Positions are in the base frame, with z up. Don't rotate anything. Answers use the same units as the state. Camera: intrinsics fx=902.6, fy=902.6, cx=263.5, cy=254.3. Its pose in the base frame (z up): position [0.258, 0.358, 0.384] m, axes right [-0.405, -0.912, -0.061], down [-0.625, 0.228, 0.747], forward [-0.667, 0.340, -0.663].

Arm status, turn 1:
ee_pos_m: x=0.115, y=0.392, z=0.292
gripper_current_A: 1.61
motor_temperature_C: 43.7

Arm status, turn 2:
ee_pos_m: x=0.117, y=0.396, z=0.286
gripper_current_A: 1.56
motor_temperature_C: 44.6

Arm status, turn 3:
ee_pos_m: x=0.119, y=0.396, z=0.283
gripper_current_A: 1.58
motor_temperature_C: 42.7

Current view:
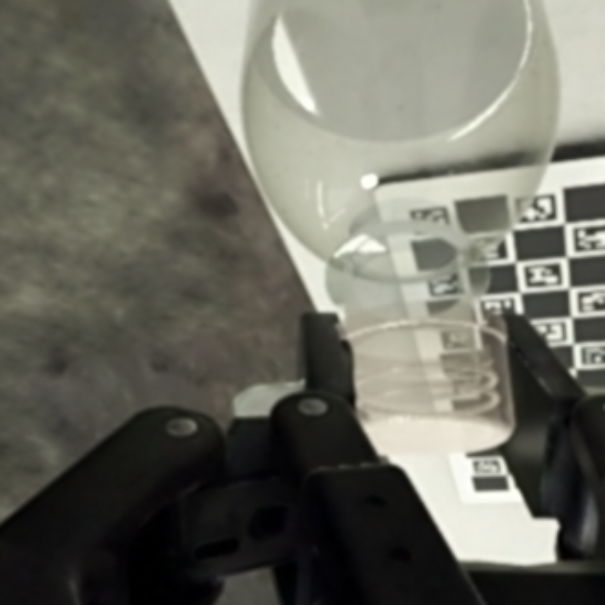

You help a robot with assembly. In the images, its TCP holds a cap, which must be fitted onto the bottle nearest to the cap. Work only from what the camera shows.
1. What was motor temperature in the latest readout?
42.7 C
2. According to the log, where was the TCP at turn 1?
x=0.115, y=0.392, z=0.292
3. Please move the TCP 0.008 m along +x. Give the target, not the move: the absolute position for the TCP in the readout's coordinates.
x=0.127, y=0.396, z=0.283
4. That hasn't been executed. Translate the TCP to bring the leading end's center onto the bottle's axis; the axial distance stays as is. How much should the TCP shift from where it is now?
x=0.000, y=0.002, z=0.000
